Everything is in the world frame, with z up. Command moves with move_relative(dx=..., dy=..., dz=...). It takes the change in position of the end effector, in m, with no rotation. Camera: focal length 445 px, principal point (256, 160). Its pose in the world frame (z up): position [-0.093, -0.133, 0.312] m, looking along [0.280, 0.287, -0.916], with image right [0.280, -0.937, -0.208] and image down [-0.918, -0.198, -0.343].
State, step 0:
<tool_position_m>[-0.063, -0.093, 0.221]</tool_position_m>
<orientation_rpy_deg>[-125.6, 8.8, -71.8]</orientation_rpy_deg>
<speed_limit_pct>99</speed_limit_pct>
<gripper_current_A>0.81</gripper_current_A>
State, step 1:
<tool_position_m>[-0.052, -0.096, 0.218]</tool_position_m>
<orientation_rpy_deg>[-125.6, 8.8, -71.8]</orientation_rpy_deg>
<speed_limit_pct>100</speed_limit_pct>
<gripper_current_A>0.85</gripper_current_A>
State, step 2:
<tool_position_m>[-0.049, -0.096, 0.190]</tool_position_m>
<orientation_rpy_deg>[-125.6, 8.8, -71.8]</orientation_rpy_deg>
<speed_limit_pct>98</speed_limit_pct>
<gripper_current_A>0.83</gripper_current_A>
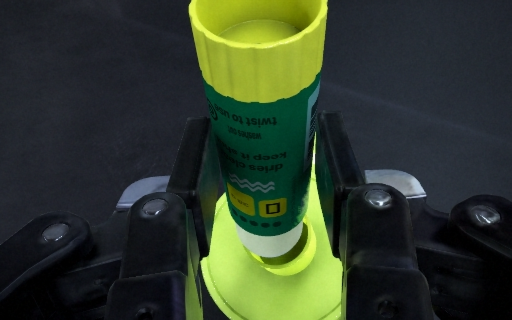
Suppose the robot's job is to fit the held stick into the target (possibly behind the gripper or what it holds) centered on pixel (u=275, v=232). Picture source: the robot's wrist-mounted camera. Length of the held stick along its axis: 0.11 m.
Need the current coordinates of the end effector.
[-0.049, -0.096, 0.190]
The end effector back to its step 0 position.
move_relative(dx=-0.014, dy=0.003, dz=0.031)
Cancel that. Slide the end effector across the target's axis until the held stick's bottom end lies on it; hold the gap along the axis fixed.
move_relative(dx=0.001, dy=-0.001, dz=0.000)
